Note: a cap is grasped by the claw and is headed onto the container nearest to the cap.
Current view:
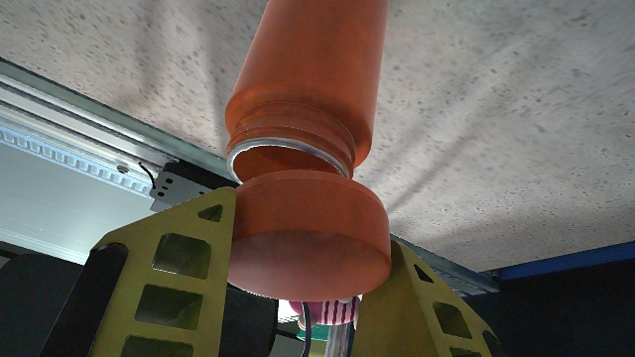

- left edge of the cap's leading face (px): (225, 209)
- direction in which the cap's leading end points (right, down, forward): [0.03, -0.80, 0.60]
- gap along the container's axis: 12.2 mm
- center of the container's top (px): (286, 178)
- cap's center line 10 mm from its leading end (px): (304, 246)
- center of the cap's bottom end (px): (305, 217)
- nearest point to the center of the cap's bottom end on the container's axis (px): (278, 211)
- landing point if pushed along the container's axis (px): (312, 184)
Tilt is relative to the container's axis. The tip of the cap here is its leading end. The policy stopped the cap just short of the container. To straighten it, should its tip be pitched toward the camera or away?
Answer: Its tip should be pitched toward the camera.
